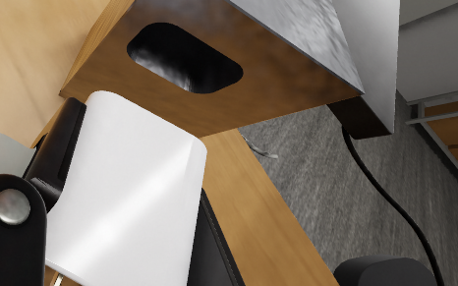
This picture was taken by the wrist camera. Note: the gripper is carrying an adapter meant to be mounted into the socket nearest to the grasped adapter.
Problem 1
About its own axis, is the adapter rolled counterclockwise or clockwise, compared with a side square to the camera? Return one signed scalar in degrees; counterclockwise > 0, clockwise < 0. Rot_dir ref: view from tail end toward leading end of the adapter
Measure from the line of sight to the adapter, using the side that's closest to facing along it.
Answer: -12.1
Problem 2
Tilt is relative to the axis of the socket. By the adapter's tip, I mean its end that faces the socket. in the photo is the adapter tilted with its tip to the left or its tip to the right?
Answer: right
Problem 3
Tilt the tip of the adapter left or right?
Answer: Left
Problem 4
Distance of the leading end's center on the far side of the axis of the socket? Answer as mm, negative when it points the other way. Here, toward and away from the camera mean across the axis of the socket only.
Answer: 4
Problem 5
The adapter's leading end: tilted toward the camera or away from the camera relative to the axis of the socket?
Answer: away
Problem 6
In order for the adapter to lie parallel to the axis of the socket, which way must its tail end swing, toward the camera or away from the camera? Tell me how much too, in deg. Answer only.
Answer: away, 6.6 degrees
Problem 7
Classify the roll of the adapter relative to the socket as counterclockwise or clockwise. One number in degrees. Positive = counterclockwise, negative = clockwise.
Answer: 11.3
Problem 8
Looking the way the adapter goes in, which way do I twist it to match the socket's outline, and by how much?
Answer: Clockwise, 11.3°
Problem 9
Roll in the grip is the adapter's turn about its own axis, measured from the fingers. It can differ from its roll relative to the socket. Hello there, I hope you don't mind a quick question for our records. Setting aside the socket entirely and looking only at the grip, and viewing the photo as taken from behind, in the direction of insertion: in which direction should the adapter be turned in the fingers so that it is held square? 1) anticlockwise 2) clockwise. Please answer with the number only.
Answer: 2
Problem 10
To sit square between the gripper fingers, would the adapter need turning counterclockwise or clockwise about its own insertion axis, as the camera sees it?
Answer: Clockwise
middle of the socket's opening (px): (182, 62)
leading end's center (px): (140, 130)
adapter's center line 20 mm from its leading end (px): (119, 190)
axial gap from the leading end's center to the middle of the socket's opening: 29 mm
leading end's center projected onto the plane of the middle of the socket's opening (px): (156, 63)
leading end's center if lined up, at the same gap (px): (171, 133)
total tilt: 8.7 degrees
